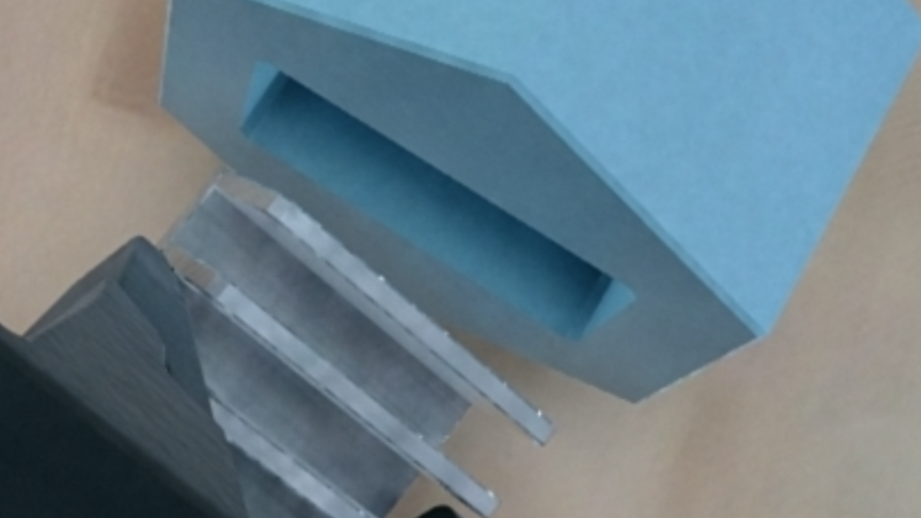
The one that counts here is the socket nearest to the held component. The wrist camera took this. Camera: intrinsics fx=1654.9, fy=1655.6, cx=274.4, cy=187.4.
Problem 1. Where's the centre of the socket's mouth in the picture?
x=424, y=208

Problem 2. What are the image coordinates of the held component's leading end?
x=387, y=295

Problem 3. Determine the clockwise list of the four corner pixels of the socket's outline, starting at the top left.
x=257, y=56, x=641, y=295, x=574, y=344, x=238, y=133

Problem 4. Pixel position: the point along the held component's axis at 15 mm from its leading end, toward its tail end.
x=302, y=405

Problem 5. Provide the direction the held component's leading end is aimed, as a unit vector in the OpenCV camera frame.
[0.62, -0.78, 0.10]

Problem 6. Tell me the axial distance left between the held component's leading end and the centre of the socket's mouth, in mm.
6

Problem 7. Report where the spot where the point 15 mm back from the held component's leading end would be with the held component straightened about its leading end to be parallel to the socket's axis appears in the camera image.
x=315, y=411

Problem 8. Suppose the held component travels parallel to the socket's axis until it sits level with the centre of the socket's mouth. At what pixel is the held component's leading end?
x=416, y=248

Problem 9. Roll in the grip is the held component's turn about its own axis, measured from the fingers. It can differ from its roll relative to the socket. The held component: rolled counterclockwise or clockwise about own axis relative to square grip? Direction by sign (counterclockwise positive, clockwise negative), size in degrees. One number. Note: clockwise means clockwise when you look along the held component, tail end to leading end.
-1

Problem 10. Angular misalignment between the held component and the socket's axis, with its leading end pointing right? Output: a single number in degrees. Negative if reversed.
6

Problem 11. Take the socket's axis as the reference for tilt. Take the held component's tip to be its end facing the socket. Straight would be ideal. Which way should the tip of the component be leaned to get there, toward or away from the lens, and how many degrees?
Away from the lens, 11°

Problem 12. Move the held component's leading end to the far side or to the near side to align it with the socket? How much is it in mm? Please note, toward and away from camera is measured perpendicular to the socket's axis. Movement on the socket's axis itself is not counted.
13 mm to the near side

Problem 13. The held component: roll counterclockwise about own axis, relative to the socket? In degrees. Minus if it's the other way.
-26

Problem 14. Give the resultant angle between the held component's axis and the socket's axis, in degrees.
13
